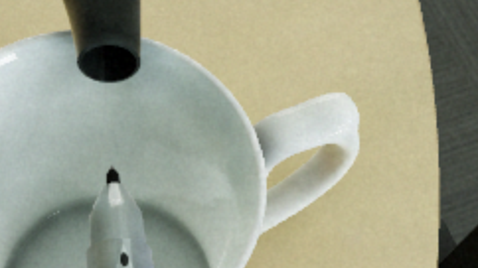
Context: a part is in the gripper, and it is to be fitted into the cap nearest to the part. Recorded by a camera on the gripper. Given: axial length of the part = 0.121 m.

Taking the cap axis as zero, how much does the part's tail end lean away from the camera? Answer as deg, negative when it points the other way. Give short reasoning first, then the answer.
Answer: If it were straight, the part would be seen about 60° from end-on
It's seen about 55° from end-on
Its tail end leans 60 - 55 = 5° toward the camera, so its leading end points away from the camera
Answer: -5
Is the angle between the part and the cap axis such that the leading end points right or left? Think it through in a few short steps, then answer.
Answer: Leading end at (111, 164)
20 mm back along its center line: (117, 238)
If it were straight, that would be at (113, 241)
The difference has a component of 4.2 px right
At about 4.36 px/mm, that's 4.2 / 4.36 = 1.0 mm
Its tail end leans asin(1.0 / 20) = 3° that way, so its leading end points left
Answer: left
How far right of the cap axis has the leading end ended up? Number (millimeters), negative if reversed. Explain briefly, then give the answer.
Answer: Leading end at (111, 164), cap at (109, 63)
Gap along the axis ≈ 30.5 mm
Pushed straight in, it lands at (109, 56)
Its miss has a component of 0.6 px right
Scale that way ≈ 3.98 px/mm
Offset = 0.6 / 3.98 = 0.2 mm
Answer: 0.2
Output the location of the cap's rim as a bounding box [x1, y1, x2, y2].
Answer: [81, 45, 136, 80]
